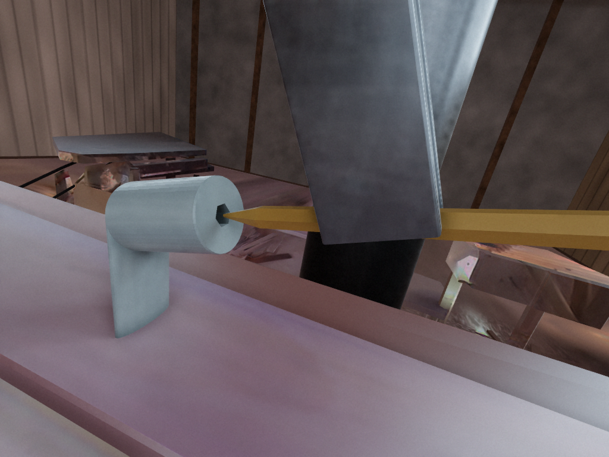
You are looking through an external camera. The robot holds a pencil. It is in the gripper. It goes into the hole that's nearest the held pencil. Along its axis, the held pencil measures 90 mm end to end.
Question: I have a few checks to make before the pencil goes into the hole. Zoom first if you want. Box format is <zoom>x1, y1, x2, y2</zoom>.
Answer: <zoom>170, 200, 310, 340</zoom>
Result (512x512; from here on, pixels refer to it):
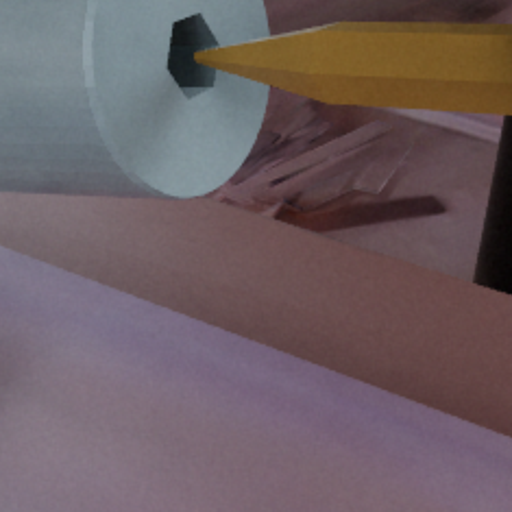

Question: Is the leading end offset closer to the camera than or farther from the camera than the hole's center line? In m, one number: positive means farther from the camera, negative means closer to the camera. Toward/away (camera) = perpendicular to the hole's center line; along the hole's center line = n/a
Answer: 0.0000

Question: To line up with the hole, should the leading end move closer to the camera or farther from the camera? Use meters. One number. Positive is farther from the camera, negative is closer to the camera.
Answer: 0.0000

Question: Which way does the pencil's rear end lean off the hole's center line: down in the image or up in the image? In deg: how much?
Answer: down, 2 degrees

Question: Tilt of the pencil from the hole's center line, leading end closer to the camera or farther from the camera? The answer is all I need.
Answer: farther

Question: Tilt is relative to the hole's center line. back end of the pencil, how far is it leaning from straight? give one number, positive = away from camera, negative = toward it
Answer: -9°

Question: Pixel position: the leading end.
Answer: (197, 56)

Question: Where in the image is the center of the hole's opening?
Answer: (194, 55)

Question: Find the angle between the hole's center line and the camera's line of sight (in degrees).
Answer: 54 degrees

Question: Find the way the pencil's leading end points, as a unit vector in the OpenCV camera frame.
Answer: [-0.88, -0.05, 0.47]

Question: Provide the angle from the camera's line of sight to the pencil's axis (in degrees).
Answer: 45 degrees

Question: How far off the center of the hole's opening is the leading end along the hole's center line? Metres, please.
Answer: 0.0004 m

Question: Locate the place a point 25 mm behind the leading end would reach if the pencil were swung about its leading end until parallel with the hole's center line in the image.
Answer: (484, 53)

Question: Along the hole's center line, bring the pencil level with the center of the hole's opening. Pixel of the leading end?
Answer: (193, 56)
